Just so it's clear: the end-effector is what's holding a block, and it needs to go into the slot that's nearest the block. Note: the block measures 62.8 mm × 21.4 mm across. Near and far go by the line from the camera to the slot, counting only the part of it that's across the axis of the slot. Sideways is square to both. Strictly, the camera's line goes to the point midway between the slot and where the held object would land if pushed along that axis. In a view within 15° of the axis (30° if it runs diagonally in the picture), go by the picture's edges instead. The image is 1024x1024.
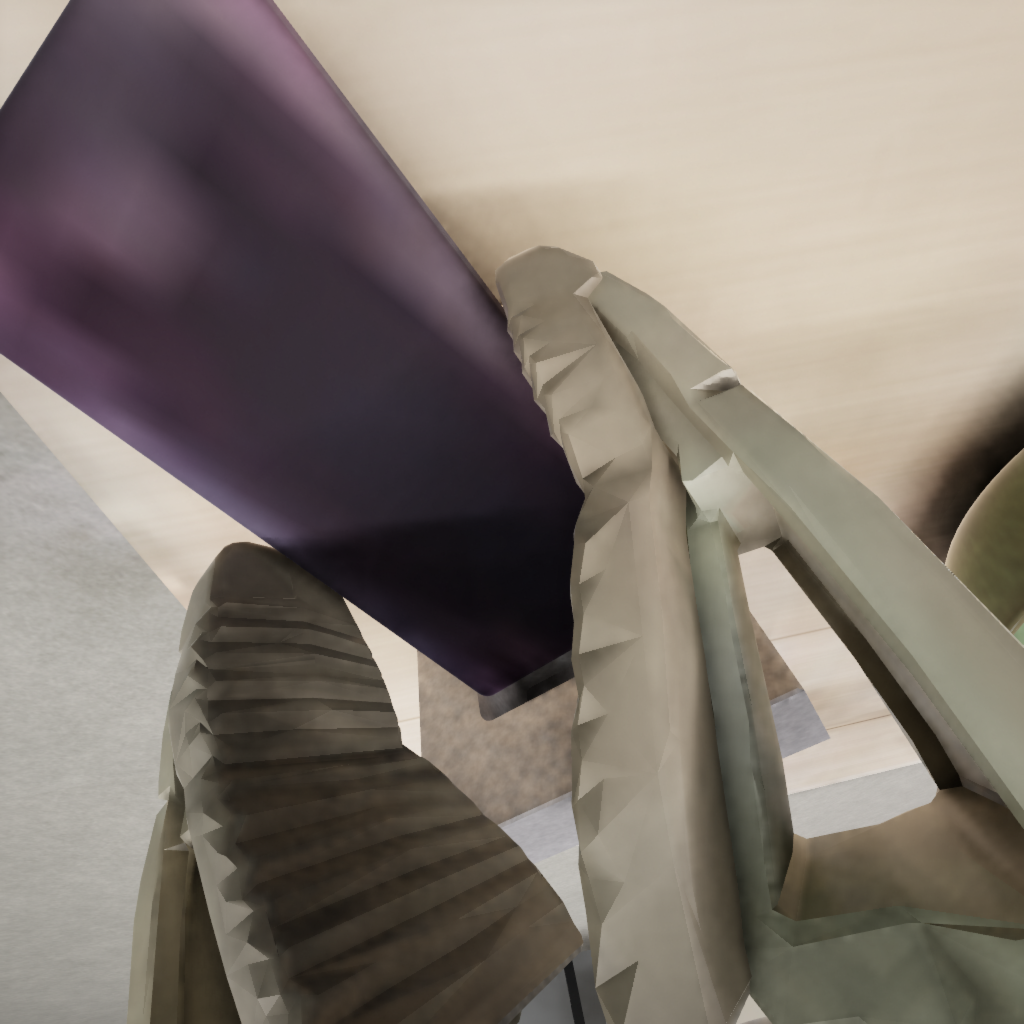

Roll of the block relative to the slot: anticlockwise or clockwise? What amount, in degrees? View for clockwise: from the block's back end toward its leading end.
0°
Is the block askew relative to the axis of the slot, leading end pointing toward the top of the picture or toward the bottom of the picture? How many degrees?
1° down
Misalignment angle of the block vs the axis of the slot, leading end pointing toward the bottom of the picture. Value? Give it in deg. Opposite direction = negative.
1
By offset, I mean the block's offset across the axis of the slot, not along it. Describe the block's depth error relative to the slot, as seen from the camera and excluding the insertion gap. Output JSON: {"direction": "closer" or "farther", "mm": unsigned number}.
{"direction": "closer", "mm": 7.6}
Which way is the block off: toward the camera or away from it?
Toward the camera, 7.6 mm.
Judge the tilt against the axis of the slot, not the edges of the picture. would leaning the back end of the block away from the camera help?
no
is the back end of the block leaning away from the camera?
yes
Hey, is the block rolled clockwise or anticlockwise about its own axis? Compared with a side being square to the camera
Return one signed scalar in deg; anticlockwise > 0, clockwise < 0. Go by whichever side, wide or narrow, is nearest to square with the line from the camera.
-22
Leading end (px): (578, 616)
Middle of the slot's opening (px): (566, 641)
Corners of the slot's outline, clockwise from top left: (472, 658), (650, 557), (684, 619), (481, 725)
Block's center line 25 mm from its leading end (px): (519, 559)
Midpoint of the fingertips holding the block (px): (386, 434)
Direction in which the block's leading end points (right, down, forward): [0.61, 0.63, 0.48]
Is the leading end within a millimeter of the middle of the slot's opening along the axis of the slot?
No
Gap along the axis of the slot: 12.4 mm
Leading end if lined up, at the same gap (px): (543, 621)
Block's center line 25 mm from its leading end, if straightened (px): (526, 568)
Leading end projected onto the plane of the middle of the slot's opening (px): (599, 636)
